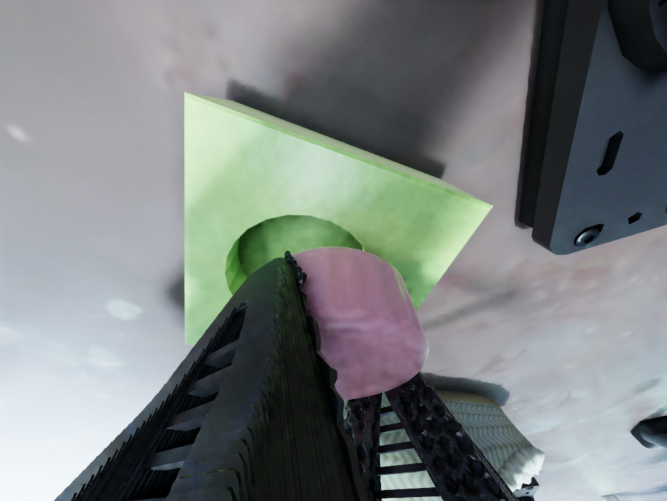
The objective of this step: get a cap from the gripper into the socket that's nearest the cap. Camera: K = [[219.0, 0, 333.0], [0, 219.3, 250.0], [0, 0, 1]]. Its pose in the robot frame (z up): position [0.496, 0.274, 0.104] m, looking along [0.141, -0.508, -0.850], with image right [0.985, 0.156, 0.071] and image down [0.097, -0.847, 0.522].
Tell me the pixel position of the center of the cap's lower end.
[330, 298]

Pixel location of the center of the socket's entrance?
[300, 281]

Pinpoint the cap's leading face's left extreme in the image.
[257, 299]

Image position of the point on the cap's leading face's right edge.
[399, 298]

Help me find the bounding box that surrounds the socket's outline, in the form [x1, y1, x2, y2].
[224, 214, 370, 328]

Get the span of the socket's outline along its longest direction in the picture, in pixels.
146 px

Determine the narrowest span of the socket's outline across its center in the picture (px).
114 px

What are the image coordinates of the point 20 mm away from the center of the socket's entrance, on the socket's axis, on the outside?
[296, 322]

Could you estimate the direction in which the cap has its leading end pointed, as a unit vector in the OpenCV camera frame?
[-0.05, -0.66, 0.75]

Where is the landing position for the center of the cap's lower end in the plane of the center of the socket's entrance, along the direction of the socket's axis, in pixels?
[329, 285]

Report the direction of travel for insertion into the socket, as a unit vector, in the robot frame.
[0.00, 0.00, -1.00]

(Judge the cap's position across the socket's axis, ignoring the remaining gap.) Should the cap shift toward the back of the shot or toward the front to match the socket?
Toward the front

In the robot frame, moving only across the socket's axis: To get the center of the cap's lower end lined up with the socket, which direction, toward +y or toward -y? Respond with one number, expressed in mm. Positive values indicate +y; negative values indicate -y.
1

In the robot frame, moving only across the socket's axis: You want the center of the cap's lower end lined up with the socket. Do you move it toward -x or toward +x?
-x

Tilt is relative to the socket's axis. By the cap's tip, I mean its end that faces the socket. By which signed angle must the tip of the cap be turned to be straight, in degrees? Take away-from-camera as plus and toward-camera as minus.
+10°

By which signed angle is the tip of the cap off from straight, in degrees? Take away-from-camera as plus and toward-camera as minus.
-10°

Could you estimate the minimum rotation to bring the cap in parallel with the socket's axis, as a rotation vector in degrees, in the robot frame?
[-10, -1, 0]

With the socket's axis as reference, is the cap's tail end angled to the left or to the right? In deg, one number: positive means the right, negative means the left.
-1

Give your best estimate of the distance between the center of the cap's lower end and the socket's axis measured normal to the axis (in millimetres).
11 mm
